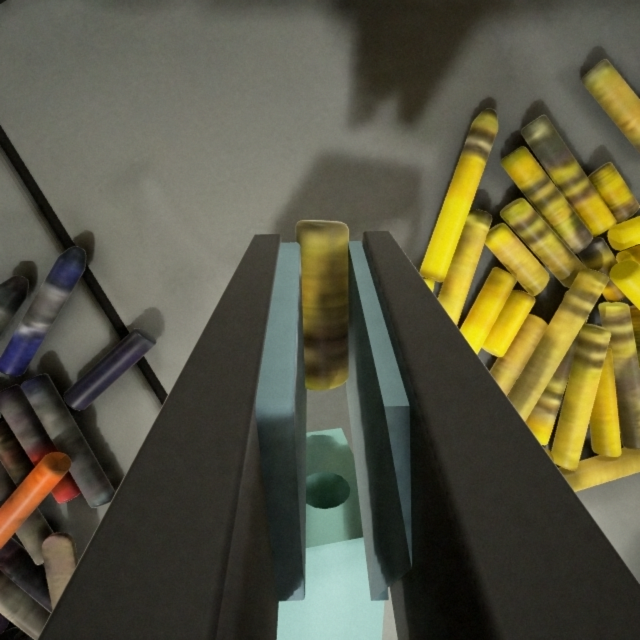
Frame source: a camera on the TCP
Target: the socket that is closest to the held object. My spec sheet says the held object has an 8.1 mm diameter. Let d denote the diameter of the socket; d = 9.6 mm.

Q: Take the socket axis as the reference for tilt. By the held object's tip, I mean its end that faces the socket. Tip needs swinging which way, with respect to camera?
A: Away from the camera.
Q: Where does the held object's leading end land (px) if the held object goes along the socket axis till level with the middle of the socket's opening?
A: [325, 490]
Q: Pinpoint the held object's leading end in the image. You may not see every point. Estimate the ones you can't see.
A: [325, 385]
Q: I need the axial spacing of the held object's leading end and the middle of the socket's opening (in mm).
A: 22.6
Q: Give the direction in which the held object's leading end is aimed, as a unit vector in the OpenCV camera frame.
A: [0.02, 0.96, 0.27]
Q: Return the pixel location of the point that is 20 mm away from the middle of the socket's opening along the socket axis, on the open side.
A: [324, 398]
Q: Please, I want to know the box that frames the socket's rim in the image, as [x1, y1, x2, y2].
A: [298, 471, 350, 509]
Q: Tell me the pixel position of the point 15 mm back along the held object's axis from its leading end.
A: [324, 299]
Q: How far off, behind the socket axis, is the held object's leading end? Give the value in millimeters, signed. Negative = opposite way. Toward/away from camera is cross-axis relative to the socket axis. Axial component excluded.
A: -0.2
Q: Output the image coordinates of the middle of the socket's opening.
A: [324, 489]
